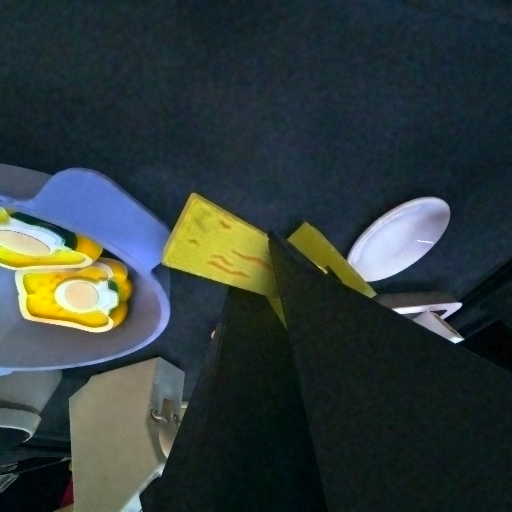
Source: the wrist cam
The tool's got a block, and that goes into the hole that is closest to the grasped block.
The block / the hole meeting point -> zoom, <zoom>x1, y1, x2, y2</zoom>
<zoom>120, 190, 350, 420</zoom>
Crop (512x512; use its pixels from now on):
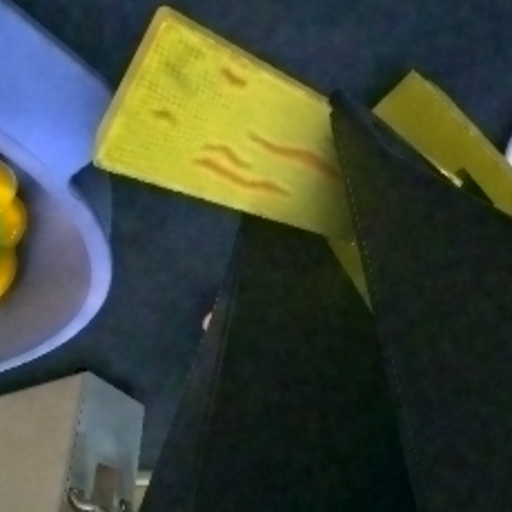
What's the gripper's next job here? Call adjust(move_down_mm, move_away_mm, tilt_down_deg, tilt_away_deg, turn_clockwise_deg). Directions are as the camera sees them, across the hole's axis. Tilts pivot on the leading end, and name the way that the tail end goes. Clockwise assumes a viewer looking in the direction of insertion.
adjust(0.4, -2.5, 4, -10, 14)
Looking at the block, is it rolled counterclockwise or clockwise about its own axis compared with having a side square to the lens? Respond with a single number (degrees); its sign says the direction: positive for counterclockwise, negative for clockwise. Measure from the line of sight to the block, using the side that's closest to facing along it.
-17
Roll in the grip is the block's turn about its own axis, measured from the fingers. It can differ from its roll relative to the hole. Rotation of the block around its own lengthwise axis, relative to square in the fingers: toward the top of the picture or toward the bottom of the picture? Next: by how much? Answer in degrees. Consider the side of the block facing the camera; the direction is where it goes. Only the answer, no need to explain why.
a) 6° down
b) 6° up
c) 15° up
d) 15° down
c
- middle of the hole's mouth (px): [436, 216]
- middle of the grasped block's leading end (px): [420, 209]
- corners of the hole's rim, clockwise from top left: [387, 226], [462, 166], [495, 204], [411, 265]
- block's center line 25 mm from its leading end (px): [354, 181]
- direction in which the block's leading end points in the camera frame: [0.76, 0.35, 0.55]
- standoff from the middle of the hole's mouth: 5 mm
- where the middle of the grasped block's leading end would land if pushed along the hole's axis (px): [428, 212]
